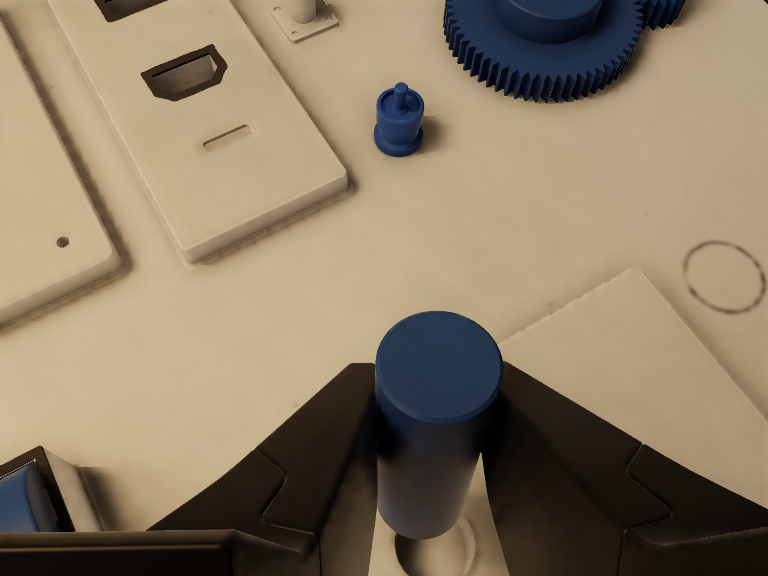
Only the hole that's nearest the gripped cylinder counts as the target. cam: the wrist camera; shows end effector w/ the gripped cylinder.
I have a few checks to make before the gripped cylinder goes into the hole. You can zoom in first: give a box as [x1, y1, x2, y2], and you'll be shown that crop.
[260, 266, 570, 576]
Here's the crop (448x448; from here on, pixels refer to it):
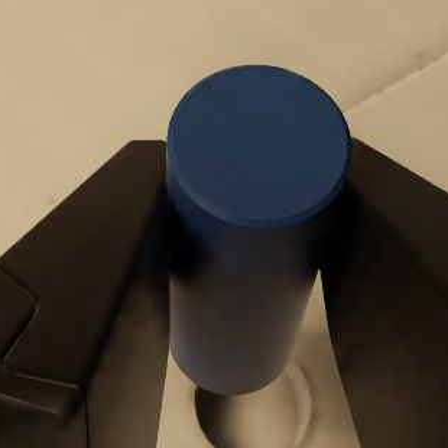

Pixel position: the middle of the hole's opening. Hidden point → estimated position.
(252, 401)

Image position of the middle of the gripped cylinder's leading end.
(230, 331)

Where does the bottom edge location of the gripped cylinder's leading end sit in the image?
(232, 396)

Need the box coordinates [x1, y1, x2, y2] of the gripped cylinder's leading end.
[166, 269, 295, 396]

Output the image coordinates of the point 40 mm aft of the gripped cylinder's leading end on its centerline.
(252, 186)

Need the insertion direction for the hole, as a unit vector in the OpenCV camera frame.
[-0.02, 0.44, 0.90]

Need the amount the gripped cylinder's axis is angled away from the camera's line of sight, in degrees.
19.2 degrees

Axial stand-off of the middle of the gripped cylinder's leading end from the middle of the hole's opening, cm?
Can't tell exactly from nearly end-on: about 1.5 to 3.2 cm. A look from the side would help.

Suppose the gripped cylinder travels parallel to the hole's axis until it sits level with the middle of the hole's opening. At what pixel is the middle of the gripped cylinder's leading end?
(218, 365)

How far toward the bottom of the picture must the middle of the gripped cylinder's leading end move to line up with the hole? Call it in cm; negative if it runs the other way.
0.5

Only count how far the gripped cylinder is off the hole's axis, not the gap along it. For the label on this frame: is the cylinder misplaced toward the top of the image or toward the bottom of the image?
Top

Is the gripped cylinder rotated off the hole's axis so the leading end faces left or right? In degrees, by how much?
Right, 0.6 degrees

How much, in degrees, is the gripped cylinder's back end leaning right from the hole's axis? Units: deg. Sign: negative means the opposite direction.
-0.6

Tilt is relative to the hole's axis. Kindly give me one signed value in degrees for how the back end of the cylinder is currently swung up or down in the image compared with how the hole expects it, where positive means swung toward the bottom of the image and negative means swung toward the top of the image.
-8.8°

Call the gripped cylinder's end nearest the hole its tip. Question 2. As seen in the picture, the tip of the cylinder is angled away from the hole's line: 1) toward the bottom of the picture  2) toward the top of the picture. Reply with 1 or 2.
1
